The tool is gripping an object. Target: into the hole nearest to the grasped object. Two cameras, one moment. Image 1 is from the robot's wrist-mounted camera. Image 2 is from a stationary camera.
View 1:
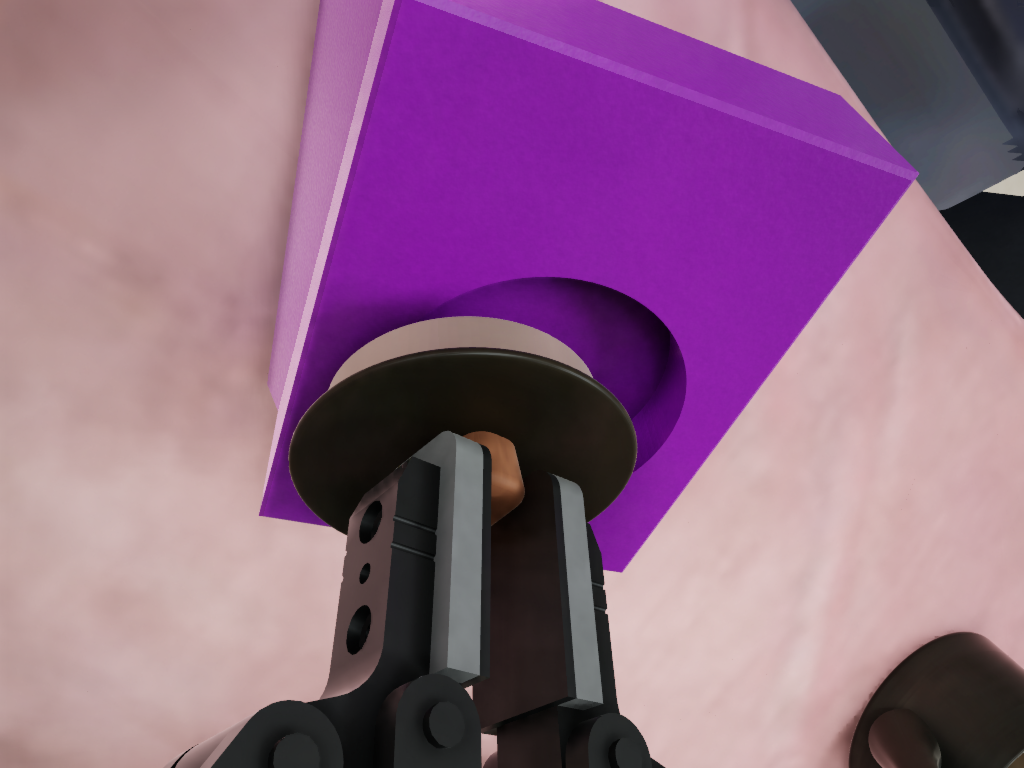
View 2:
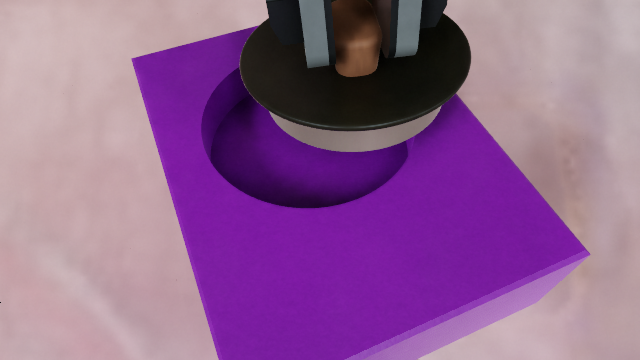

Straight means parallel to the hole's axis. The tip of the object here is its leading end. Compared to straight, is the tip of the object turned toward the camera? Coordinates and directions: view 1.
Yes

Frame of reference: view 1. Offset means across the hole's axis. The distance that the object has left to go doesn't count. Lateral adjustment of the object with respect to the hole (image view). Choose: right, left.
Right

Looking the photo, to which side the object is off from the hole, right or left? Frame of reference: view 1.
Left

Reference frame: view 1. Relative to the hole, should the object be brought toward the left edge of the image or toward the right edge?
It should be brought toward the right edge.

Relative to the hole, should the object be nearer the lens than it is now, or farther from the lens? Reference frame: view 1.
Farther
